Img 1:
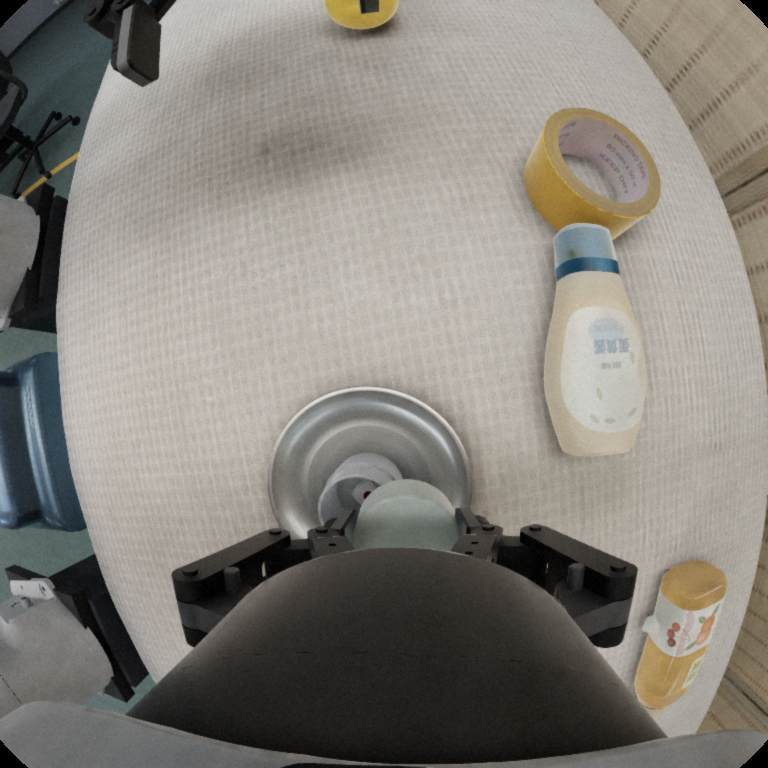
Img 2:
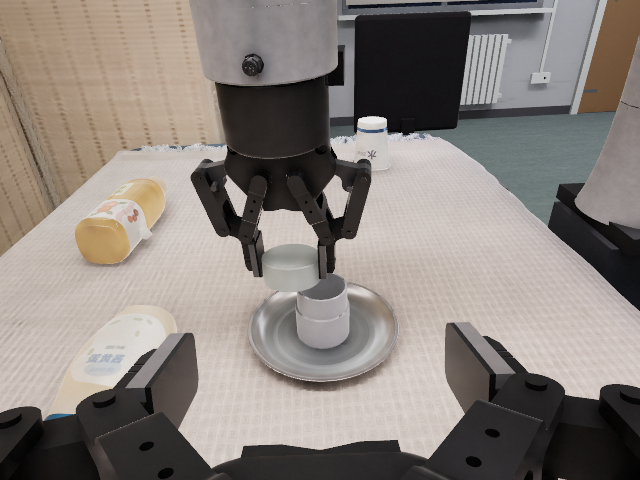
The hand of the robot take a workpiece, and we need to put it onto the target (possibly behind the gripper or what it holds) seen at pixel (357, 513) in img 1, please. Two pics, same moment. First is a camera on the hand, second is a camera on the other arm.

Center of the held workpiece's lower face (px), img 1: [406, 523]
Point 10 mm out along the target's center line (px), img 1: [354, 519]
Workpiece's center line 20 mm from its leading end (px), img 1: [406, 542]
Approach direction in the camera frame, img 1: [0.07, 0.01, 1.00]
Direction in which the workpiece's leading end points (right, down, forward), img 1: [0.06, -0.10, 0.99]
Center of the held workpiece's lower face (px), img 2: [292, 277]
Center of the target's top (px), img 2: [321, 285]
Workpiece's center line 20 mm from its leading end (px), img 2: [291, 257]
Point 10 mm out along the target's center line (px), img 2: [321, 276]
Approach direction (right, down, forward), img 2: [0.03, 0.87, 0.50]
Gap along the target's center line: 4 mm
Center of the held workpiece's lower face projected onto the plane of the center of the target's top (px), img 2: [292, 281]
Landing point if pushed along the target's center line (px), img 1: [406, 520]
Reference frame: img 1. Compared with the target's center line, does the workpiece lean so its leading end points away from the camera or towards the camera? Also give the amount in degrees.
Towards, 6°
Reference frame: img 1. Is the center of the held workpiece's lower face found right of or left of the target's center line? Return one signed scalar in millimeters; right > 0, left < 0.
27
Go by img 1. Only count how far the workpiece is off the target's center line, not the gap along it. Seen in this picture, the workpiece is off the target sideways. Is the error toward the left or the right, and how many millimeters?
Toward the right, 27 mm
